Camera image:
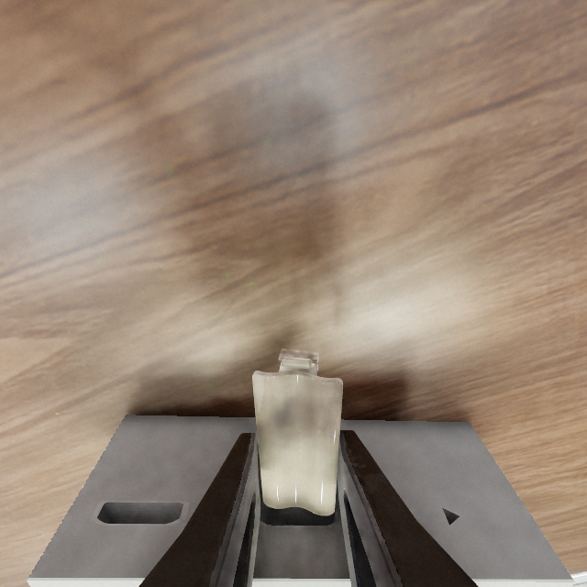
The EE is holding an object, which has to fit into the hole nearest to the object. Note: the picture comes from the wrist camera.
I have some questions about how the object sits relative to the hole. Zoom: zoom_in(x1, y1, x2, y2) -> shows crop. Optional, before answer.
zoom_in(150, 290, 420, 560)
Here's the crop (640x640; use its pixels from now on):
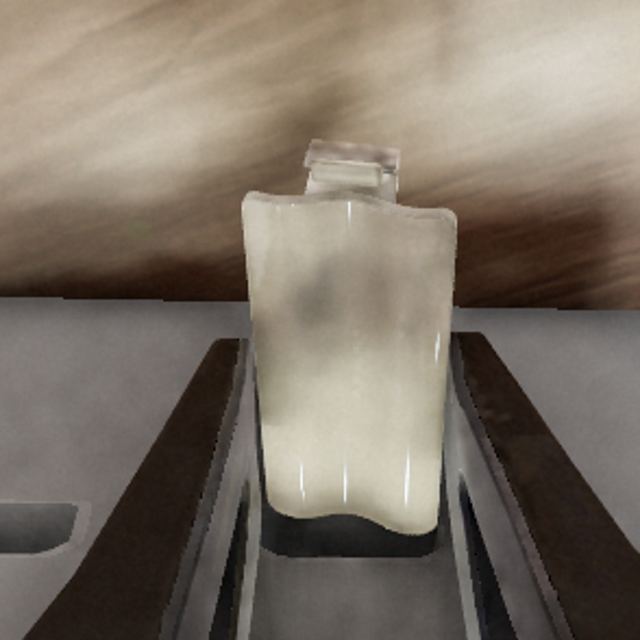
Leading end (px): (351,520)
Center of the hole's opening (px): (351,531)
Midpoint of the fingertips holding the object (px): (349,381)
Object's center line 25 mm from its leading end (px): (350,398)
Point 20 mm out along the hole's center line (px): (359,438)
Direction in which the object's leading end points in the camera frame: [0.01, 0.90, 0.43]
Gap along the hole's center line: 2.6 mm
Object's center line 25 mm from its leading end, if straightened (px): (362,398)
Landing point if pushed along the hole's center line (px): (350,531)
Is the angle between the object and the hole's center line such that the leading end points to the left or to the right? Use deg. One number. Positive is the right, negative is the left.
4
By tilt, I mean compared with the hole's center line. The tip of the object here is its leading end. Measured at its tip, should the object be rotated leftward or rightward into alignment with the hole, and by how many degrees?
Leftward, 4°
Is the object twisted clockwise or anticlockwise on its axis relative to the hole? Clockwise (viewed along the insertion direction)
Clockwise
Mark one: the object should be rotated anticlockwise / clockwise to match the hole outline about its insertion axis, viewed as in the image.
anticlockwise
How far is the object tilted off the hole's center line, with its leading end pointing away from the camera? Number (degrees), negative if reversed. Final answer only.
1
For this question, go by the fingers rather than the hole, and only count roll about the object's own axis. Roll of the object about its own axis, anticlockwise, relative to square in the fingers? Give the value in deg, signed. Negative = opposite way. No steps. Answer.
-10
